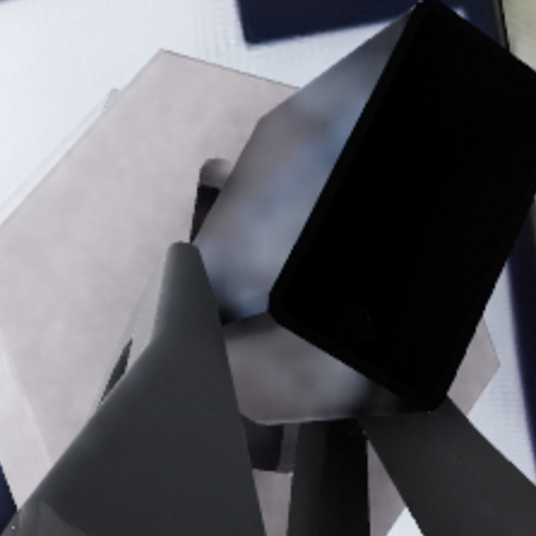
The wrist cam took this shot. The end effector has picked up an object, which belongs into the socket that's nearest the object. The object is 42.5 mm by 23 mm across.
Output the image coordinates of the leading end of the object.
(266, 266)
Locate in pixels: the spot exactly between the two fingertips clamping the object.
(255, 304)
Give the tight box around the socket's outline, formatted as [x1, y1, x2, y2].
[156, 153, 355, 478]
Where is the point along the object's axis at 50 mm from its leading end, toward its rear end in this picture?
(425, 201)
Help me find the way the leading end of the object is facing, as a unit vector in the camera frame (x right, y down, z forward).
[-0.42, 0.12, 0.90]
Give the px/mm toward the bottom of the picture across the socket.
6.7
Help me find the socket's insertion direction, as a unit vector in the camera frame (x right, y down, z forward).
[-0.42, 0.11, 0.90]
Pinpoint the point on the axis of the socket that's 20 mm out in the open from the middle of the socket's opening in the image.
(313, 301)
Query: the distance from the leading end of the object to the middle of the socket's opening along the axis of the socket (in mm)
2 mm
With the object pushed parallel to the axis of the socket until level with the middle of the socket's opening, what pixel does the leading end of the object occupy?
(262, 268)
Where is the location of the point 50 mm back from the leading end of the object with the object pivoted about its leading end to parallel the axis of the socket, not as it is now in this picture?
(426, 202)
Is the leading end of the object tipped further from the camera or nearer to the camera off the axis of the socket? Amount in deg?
0°
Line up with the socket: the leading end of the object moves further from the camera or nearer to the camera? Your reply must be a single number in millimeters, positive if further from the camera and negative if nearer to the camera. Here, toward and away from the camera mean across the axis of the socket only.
-3
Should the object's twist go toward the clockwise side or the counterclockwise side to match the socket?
counterclockwise
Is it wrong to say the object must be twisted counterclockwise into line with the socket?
No
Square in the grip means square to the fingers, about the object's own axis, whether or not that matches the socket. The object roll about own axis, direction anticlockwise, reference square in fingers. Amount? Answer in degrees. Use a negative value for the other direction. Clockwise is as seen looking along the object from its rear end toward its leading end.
-12
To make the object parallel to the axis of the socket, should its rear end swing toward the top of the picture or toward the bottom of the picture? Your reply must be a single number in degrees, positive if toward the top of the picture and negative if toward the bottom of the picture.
0
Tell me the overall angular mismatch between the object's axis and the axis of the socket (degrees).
0°
